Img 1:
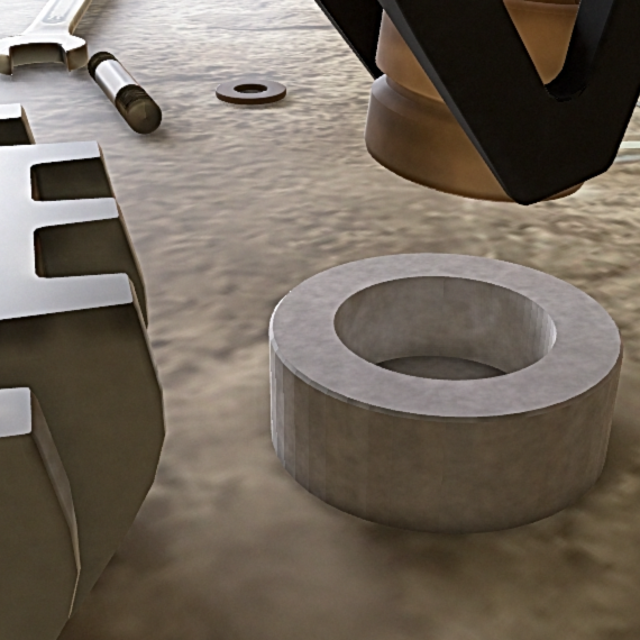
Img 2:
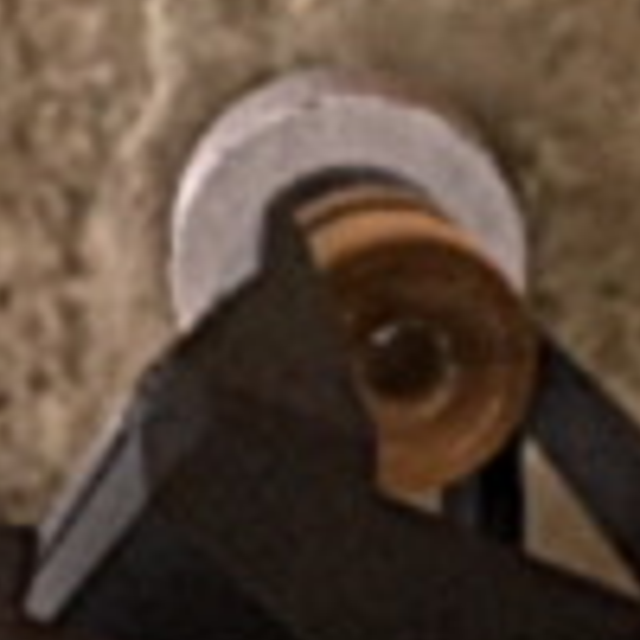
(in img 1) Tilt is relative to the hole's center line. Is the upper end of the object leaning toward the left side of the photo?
No
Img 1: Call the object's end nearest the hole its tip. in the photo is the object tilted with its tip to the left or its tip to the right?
left
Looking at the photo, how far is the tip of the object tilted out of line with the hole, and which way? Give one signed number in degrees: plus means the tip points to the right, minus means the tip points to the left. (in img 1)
-7°
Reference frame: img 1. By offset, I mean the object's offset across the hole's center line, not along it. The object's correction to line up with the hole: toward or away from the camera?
Toward
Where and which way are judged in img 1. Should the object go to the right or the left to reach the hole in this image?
The left
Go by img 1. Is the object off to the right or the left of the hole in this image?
The right
